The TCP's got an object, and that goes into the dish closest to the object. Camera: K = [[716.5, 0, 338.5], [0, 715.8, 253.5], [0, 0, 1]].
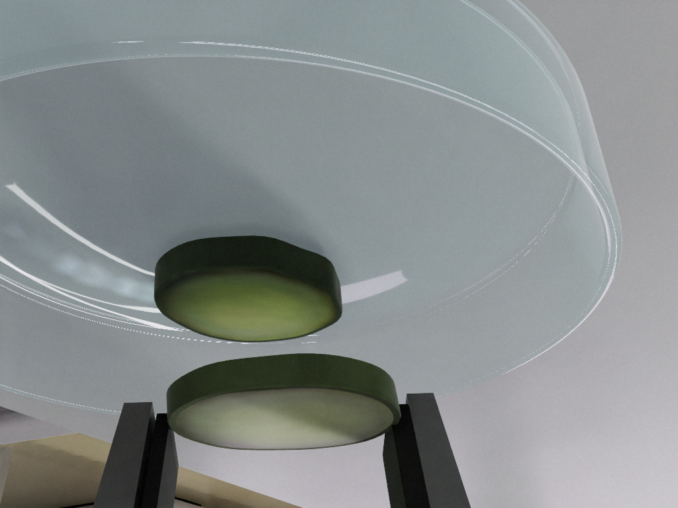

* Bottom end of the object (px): (281, 394)
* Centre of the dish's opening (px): (241, 316)
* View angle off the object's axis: 71 deg
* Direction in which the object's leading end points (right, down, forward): [-0.05, -0.87, 0.49]
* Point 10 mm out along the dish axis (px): (239, 388)
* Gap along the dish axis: 6.8 mm
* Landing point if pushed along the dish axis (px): (281, 351)
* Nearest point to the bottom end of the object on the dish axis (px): (239, 364)
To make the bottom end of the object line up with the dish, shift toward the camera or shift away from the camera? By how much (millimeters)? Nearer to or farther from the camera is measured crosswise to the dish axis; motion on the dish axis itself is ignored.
Toward, 12.1 mm
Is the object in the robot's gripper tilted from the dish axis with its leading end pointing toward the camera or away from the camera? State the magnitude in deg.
0 deg
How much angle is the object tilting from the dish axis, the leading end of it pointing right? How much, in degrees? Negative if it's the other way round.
0
